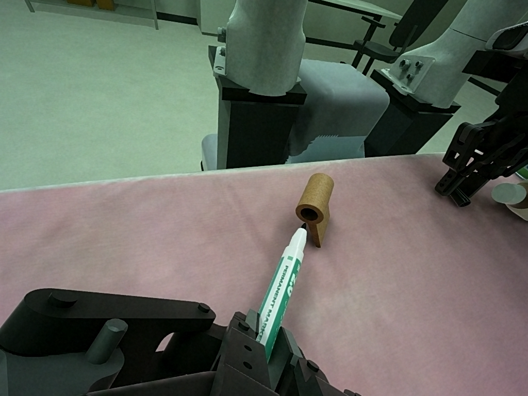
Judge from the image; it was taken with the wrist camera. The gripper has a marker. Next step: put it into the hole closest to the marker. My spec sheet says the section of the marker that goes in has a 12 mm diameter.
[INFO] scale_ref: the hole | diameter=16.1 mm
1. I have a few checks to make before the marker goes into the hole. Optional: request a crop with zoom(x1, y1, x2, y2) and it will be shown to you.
zoom(260, 180, 360, 280)
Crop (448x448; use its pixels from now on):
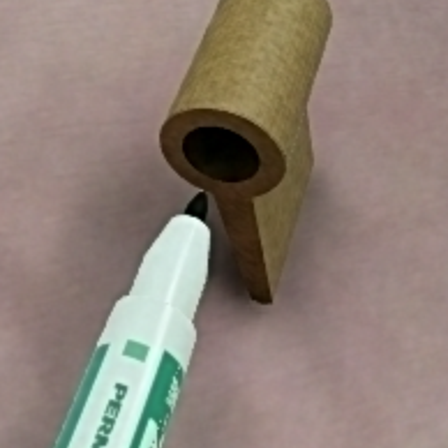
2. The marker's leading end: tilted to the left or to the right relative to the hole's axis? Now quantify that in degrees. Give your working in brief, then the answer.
Leading end at (202, 194)
50 mm back along its center line: (119, 415)
If it were straight, that would be at (116, 415)
The difference has a component of 2.8 px to the right
At about 6.22 px/mm, that's 2.8 / 6.22 = 0.5 mm
Its rear end leans asin(0.5 / 50) = 1° that way, so its leading end points to the left
Final answer: left, 1°
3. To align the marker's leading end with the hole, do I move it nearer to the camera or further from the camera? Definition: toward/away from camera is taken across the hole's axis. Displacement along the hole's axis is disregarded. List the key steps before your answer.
Leading end at (202, 194), hole at (220, 155)
Gap along the axis ≈ 9.0 mm
Pushed straight in, it lands at (215, 163)
Its miss has a component of 9.5 px further from the camera
Scale that way ≈ 3.16 px/mm
Offset = 9.5 / 3.16 = 3.0 mm
Final answer: nearer
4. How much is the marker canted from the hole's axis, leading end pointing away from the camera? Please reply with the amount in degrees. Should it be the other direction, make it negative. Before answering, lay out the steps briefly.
If it were straight, the marker would be seen about 52° from end-on
It's seen about 51° from end-on
Its rear end leans 52 - 51 = 1° nearer to the camera, so its leading end points further from the camera
Final answer: 1
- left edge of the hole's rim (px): (183, 140)
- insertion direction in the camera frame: [0.41, -0.65, 0.63]
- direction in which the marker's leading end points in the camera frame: [0.41, -0.65, 0.65]
